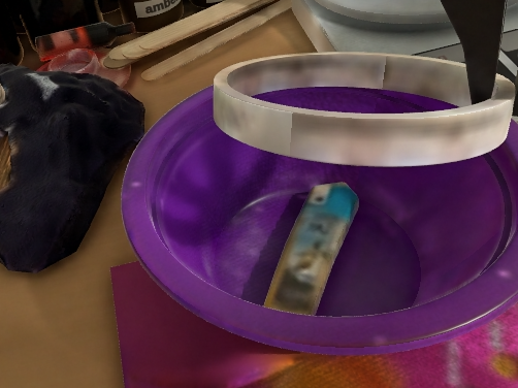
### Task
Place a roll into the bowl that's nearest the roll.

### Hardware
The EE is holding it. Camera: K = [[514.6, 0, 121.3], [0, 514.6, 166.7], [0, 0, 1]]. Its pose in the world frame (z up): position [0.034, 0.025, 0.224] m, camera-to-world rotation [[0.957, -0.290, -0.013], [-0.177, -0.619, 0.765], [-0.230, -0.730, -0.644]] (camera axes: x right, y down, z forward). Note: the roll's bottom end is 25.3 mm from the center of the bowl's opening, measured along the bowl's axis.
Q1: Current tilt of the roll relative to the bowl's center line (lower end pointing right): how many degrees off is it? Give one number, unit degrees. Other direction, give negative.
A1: -3
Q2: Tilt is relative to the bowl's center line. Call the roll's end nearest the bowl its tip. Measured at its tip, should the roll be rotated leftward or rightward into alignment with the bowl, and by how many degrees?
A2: Rightward, 3°
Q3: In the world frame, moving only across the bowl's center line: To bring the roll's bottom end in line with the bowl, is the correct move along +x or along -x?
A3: -x
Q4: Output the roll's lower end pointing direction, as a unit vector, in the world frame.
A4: [-0.21, -0.29, -0.93]
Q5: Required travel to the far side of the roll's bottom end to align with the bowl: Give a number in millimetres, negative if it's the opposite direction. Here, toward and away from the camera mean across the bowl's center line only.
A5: 0
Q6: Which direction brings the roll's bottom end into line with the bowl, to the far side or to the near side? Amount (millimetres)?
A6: 0 mm
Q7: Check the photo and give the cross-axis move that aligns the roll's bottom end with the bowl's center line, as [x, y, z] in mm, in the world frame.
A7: [-9.7, 5.5, 0.0]
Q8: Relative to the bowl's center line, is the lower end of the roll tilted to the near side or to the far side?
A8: near side
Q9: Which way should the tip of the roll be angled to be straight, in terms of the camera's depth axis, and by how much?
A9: Away from the camera, 21°
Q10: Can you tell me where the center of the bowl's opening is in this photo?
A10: (312, 165)
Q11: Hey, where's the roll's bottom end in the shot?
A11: (345, 115)
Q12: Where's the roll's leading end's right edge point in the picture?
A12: (503, 123)
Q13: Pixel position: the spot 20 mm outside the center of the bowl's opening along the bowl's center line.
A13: (313, 126)
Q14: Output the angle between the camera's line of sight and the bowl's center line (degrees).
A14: 47 degrees
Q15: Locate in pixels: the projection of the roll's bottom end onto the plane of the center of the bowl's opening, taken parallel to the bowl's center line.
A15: (342, 166)
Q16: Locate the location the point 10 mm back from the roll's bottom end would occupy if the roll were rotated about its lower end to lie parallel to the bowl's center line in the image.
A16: (347, 93)
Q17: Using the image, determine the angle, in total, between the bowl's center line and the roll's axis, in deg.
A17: 21 degrees
